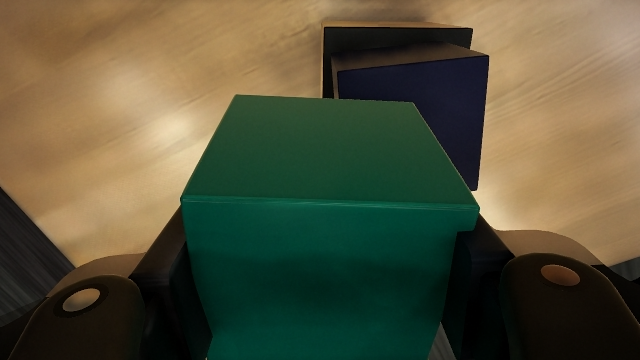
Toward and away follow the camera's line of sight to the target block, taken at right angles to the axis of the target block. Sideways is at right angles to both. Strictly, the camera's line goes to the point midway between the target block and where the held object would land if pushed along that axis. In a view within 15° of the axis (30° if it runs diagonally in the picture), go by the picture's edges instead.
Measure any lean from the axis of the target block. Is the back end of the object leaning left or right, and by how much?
Left, 3°
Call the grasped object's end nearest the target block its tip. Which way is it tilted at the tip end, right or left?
right
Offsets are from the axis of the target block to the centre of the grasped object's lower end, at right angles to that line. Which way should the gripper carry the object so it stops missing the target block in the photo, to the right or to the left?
It should carry it to the right.
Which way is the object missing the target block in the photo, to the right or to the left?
It's missing it to the left.
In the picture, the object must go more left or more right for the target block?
More right
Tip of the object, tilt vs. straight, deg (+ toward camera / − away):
6°
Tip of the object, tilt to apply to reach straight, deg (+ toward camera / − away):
-6°
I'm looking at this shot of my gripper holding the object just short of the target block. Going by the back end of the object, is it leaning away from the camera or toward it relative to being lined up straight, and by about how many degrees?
Away from the camera, 6°
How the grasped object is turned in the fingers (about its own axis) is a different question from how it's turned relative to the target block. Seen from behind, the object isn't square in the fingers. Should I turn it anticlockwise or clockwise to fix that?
anticlockwise
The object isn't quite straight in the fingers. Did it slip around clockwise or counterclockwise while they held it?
It slipped around clockwise, 7 degrees.
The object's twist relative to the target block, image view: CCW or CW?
CW
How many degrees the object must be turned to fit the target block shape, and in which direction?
9° counterclockwise
